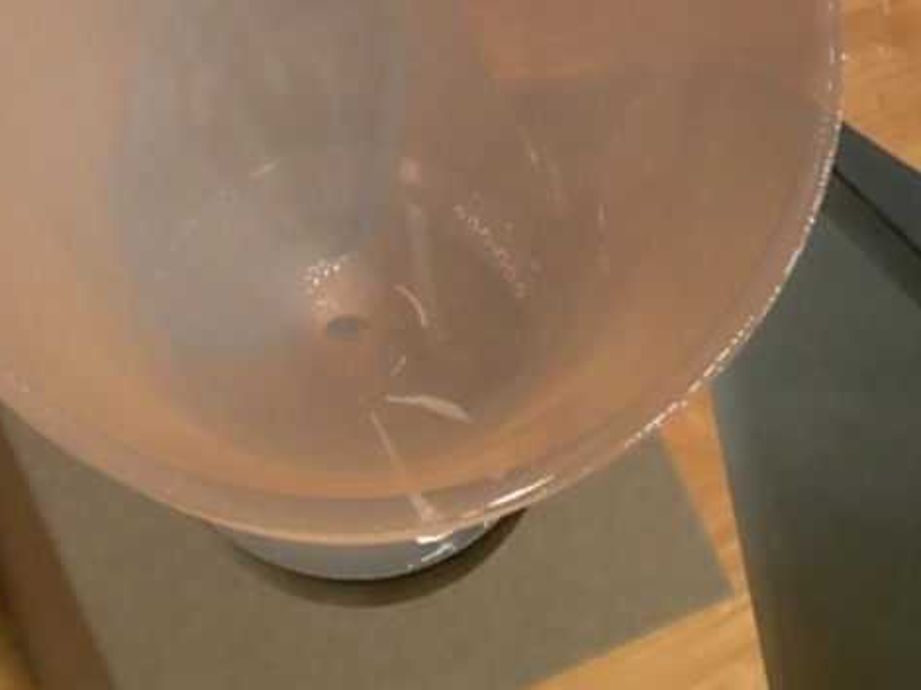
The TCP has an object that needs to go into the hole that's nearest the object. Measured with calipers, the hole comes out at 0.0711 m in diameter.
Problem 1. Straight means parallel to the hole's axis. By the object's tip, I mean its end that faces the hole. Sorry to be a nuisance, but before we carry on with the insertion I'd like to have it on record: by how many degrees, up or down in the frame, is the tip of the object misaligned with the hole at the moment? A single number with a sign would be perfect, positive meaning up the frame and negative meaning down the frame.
-13°

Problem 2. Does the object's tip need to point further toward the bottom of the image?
No

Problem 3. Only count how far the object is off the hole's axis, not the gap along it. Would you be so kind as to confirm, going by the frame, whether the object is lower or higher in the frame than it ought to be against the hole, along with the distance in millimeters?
Higher, 13.6 mm

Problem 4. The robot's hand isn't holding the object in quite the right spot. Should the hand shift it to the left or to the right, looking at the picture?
It should shift it to the right.

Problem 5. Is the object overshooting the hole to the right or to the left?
left
